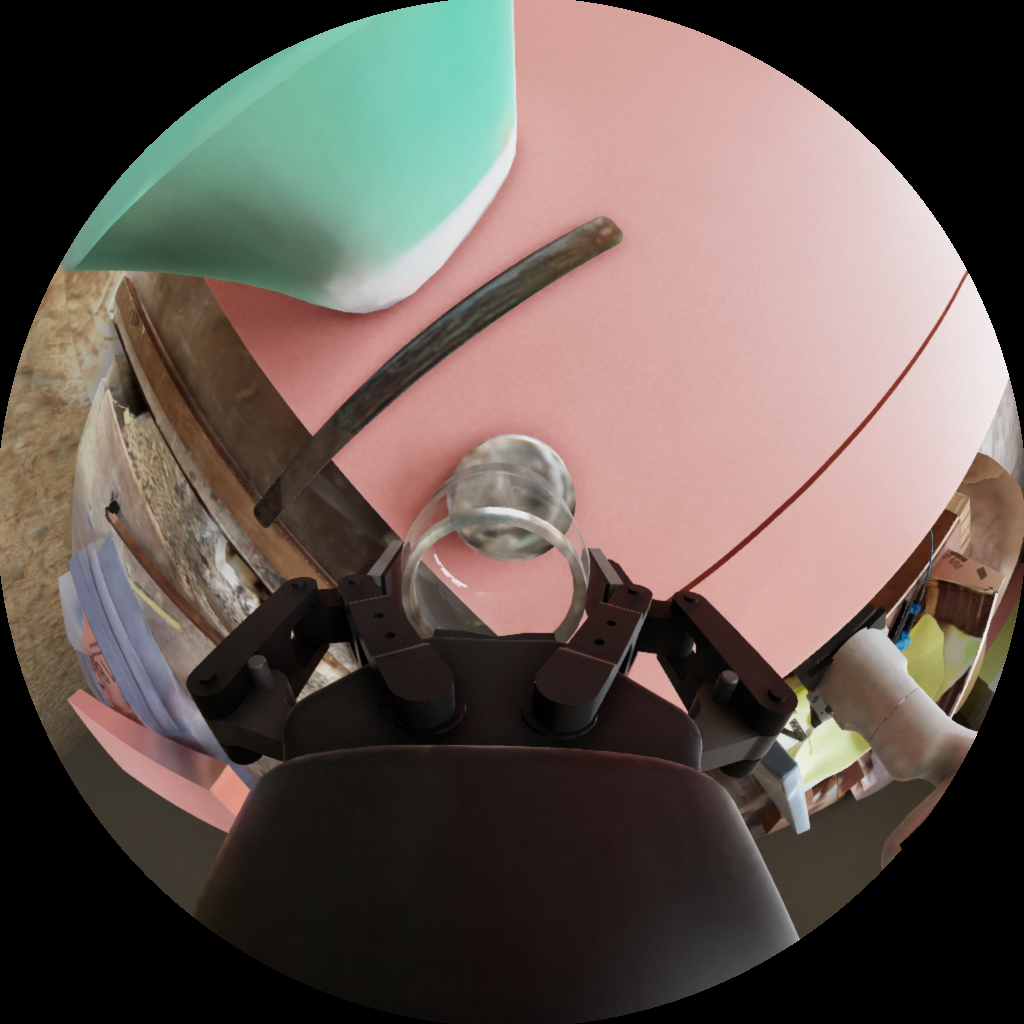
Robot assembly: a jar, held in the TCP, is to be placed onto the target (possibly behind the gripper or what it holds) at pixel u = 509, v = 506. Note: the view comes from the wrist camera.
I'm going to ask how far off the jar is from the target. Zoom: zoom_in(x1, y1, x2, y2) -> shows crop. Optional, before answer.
zoom_in(400, 400, 640, 640)
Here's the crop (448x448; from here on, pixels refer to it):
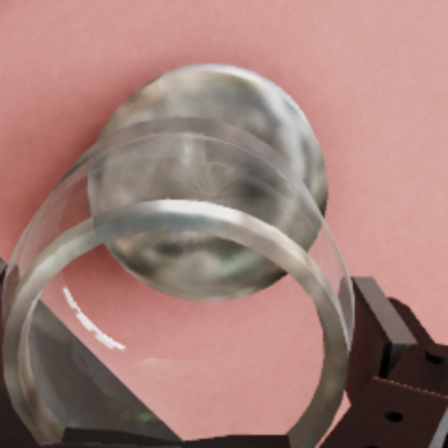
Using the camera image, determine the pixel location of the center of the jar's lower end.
(181, 252)
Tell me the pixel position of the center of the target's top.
(204, 197)
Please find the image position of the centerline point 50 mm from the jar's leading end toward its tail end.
(176, 345)
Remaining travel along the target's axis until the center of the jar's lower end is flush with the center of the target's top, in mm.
10 mm
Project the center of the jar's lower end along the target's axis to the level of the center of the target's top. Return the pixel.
(185, 239)
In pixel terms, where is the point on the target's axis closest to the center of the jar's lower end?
(202, 209)
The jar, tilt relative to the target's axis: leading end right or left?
left
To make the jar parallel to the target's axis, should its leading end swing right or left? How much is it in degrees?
right, 3.5°
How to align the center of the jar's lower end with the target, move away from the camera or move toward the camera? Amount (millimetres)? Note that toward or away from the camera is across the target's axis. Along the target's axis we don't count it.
toward, 13 mm
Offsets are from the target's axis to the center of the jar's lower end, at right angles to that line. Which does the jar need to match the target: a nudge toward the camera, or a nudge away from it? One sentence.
It needs a nudge toward the camera.
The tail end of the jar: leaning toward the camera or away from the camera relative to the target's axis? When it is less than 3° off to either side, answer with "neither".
neither
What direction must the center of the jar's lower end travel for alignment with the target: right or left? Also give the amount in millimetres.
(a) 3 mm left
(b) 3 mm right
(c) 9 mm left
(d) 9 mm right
b
